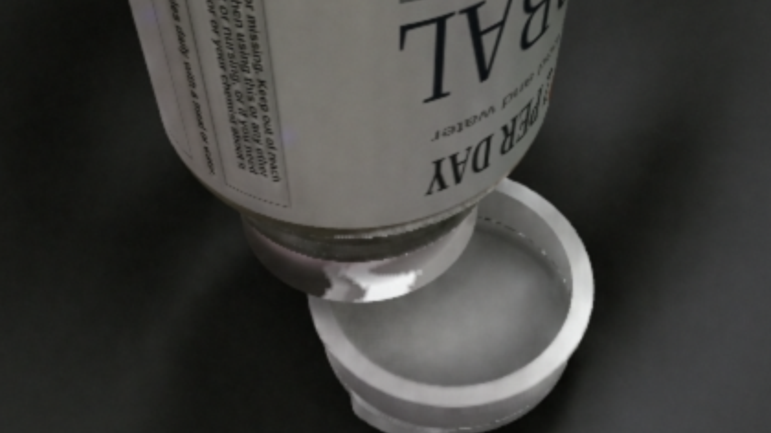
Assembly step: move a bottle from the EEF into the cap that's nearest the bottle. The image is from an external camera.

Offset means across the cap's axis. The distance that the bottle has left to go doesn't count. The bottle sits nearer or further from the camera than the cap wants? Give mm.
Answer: Further, 12 mm.

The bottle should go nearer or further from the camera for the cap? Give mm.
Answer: Nearer, 12 mm.

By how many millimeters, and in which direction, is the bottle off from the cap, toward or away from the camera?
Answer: 12 mm away from the camera

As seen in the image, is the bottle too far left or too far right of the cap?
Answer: Too far left
